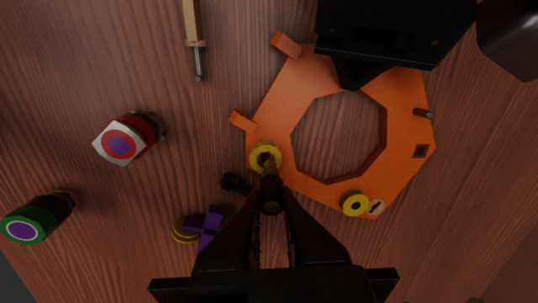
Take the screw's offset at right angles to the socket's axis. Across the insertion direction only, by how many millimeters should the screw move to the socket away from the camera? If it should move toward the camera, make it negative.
+2.1 mm
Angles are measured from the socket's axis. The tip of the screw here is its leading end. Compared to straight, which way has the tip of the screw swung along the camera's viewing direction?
Toward the camera
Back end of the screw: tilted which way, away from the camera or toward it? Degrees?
Away from the camera, 10.1°
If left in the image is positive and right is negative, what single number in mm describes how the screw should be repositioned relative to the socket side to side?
+3.6 mm
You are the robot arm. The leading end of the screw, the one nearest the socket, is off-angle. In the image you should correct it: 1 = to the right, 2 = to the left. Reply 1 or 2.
2
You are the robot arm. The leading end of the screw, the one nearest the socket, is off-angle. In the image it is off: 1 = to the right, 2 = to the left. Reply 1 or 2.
1
